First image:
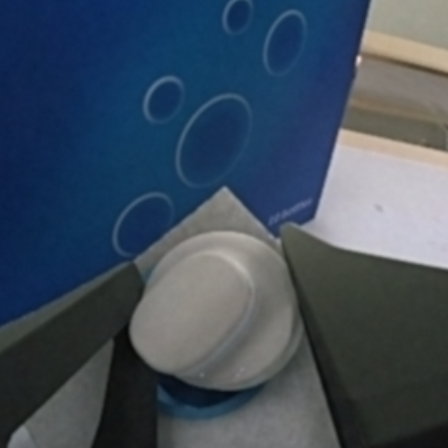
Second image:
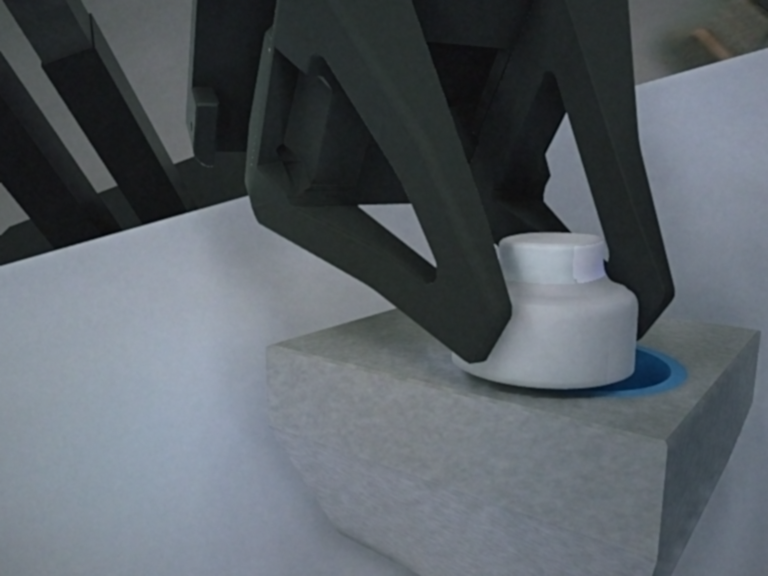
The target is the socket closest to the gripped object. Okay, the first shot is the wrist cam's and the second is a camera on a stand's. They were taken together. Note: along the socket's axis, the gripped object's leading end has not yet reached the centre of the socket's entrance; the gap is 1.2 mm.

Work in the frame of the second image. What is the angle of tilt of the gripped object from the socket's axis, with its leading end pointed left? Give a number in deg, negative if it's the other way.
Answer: -1
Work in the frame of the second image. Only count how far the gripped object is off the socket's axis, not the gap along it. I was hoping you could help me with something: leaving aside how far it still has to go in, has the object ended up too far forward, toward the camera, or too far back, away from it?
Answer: forward
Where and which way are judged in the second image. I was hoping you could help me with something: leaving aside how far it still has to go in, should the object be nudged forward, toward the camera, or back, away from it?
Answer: back
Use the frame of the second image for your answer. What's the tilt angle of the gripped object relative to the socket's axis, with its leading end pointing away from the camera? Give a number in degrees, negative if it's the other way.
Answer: -1
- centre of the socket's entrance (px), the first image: [193, 333]
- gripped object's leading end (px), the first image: [230, 317]
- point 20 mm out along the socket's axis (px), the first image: [164, 316]
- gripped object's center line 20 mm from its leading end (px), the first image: [208, 300]
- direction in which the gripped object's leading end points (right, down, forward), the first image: [0.19, 0.52, 0.83]
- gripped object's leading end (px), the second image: [540, 362]
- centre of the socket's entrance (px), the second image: [574, 360]
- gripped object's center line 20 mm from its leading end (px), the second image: [544, 258]
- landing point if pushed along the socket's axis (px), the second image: [539, 368]
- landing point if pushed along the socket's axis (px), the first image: [231, 318]
